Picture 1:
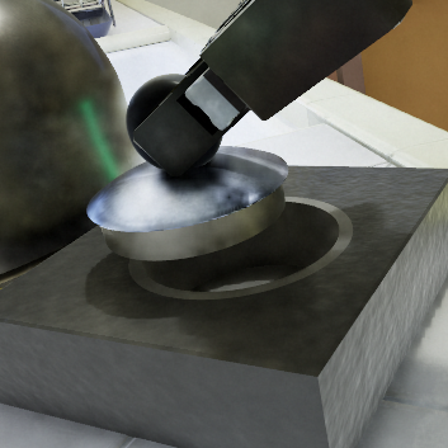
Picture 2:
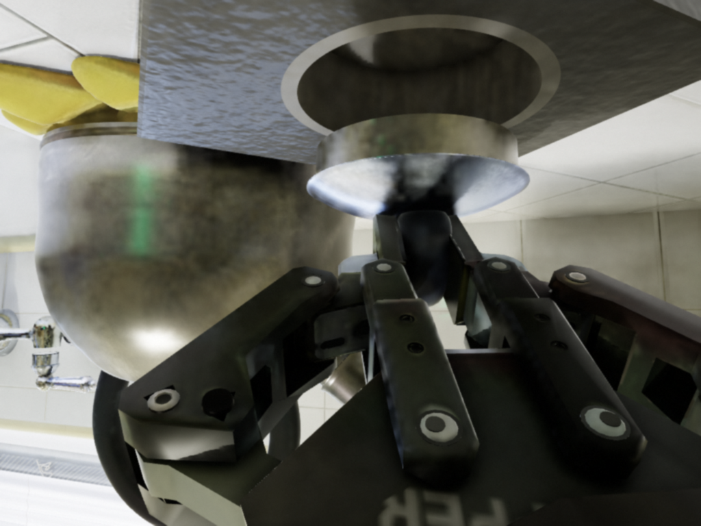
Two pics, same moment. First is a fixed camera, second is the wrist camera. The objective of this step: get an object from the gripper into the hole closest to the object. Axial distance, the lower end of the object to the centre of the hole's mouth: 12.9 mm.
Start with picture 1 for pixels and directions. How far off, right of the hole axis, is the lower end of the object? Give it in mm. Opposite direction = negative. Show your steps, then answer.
Leading end at [195, 216], hole at [240, 241]
Gap along the axis ≈ 12.9 mm
Pushed straight in, it lands at [202, 247]
Its miss has a component of 38.2 px left
Scale that way ≈ 2.63 px/mm
Offset = 38.2 / 2.63 = 14.5 mm
So: -14.5
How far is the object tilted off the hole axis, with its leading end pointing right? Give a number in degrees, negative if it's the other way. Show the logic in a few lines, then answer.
Leading end at [195, 216]
50 mm back along its center line: [163, 86]
If it were straight, that would be at [166, 85]
The difference has a component of 2.8 px left
At about 2.92 px/mm, that's 2.8 / 2.92 = 1.0 mm
Its tail end leans asin(1.0 / 50) = 1° that way, so its leading end points right
So: 1
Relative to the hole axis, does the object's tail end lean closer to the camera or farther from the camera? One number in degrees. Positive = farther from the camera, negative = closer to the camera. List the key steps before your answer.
If it were straight, the object would be seen about 68° from end-on
It's seen about 68° from end-on
Its tail end leans 68 - 68 = 0°
So: 0
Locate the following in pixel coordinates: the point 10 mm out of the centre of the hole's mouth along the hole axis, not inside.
[235, 217]
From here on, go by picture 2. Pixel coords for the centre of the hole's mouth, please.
[415, 99]
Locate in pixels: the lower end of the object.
[414, 154]
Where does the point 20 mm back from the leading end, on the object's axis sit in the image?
[414, 210]
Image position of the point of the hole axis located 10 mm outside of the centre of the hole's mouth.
[415, 129]
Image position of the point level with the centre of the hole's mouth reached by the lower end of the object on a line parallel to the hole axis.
[413, 118]
